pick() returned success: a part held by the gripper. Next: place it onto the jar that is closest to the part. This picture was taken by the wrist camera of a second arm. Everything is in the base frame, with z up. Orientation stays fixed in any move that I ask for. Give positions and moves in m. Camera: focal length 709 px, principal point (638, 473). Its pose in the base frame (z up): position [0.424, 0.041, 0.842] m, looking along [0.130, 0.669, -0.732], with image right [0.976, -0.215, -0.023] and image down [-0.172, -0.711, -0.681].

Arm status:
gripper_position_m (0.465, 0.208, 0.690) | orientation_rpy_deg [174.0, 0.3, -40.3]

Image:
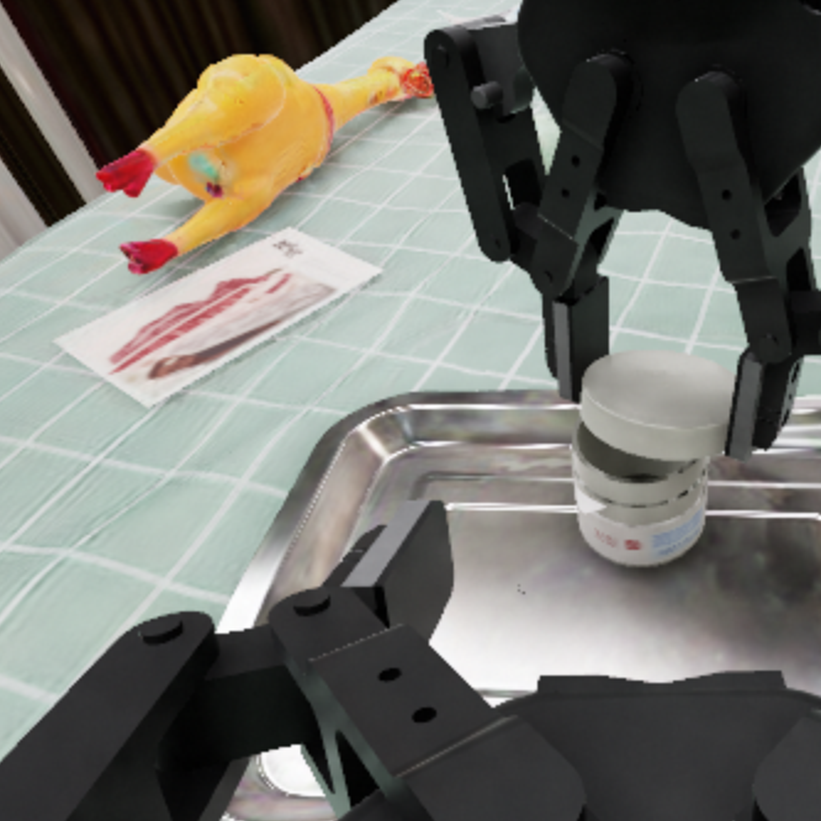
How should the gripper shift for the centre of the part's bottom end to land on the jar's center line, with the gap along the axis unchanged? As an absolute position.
(0.458, 0.212, 0.690)
